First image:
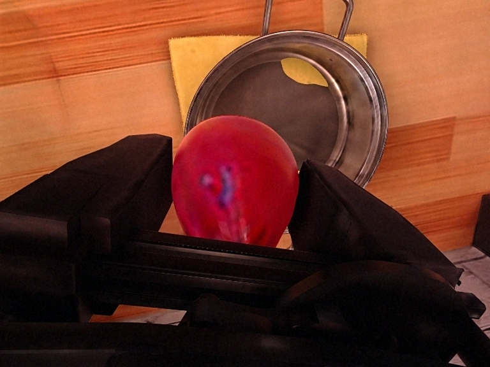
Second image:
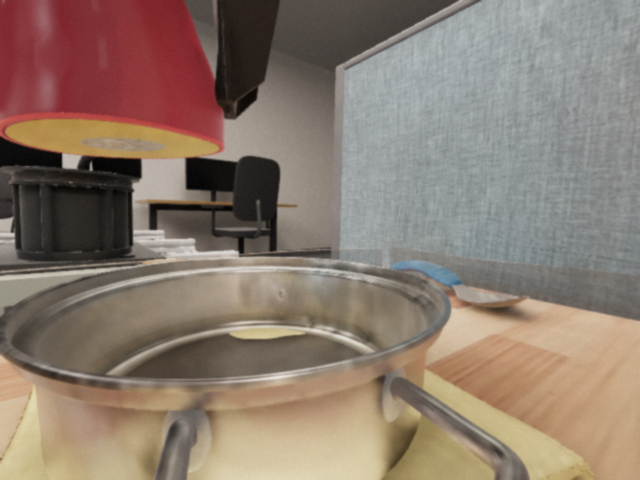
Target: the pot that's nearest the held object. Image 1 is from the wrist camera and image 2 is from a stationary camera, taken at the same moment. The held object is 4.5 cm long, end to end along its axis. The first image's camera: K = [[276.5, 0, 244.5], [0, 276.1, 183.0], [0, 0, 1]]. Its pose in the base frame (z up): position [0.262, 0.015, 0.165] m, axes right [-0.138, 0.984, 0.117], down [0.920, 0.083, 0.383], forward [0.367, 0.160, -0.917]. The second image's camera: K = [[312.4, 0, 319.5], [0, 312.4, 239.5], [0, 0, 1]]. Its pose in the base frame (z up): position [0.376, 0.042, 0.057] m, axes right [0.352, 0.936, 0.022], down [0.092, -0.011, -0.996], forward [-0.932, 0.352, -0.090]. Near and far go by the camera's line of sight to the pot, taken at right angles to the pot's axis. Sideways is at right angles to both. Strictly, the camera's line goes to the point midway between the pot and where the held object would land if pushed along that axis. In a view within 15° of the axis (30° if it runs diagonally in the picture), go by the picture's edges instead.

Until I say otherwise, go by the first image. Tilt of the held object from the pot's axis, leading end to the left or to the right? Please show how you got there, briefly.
Leading end at (232, 174)
30 mm back along its center line: (234, 214)
If it were straight, that would be at (241, 214)
The difference has a component of 5.3 px to the left
At about 3.74 px/mm, that's 5.3 / 3.74 = 1.4 mm
Its tail end leans asin(1.4 / 30) = 3° that way, so its leading end points to the right
So: Right

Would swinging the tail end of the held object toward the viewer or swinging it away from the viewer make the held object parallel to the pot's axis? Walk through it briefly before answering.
Leading end at (232, 174)
30 mm back along its center line: (234, 214)
If it were straight, that would be at (241, 214)
The difference has a component of 3.4 px toward the viewer
At about 3.39 px/mm, that's 3.4 / 3.39 = 1.0 mm
Its tail end leans asin(1.0 / 30) = 2° that way, so its leading end points away from the viewer
So: Away
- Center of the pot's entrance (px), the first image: (289, 145)
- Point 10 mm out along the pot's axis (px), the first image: (295, 151)
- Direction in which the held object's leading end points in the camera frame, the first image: [-0.06, -0.38, 0.92]
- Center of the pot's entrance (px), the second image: (257, 283)
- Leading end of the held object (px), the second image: (124, 144)
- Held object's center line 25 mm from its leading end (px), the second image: (112, 21)
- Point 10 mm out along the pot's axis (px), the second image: (257, 247)
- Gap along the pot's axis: 33.8 mm
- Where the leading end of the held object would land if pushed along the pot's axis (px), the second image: (129, 296)
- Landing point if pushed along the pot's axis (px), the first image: (227, 149)

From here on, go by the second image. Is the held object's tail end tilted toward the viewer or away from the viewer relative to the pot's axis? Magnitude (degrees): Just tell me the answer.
0°
